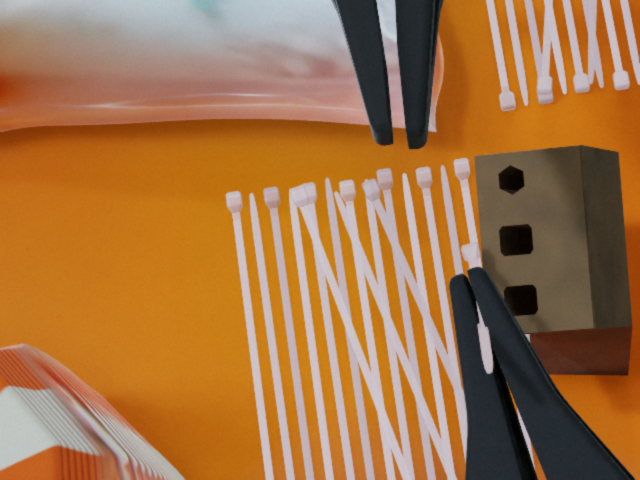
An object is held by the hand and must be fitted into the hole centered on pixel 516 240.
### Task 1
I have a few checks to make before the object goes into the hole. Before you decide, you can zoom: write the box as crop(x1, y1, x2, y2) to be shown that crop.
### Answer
crop(440, 160, 620, 340)
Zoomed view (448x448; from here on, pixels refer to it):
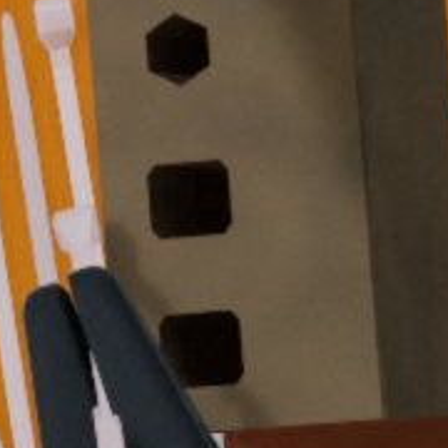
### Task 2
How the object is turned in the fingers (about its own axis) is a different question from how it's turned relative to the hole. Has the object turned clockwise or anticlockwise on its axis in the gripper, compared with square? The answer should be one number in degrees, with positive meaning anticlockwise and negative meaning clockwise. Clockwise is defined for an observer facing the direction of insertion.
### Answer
-4
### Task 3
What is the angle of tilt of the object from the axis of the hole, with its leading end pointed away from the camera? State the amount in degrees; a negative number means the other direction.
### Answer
20
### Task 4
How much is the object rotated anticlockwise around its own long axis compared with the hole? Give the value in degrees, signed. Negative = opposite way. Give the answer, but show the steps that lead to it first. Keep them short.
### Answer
Across its leading end, its midline runs from [55, 228] to [96, 215]
Matched to the hole, that would run from [54, 224] to [97, 219]
So it's rolled about 10° anticlockwise
So: 10
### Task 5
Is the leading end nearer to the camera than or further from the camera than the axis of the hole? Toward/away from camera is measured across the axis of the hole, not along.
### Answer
Further
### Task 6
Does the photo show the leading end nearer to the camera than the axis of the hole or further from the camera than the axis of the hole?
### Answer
Further
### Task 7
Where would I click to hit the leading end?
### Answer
[76, 222]
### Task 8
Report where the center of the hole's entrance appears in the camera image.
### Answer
[189, 199]
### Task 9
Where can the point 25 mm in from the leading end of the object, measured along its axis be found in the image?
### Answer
[85, 288]
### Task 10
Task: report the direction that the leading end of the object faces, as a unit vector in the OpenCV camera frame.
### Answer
[0.02, -0.24, 0.97]
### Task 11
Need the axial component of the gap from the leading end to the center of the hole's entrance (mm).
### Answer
4.7
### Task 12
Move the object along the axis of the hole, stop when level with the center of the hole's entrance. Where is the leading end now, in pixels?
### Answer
[91, 222]
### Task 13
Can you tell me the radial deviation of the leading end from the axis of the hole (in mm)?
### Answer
10.0
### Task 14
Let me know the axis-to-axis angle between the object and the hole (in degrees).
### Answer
24
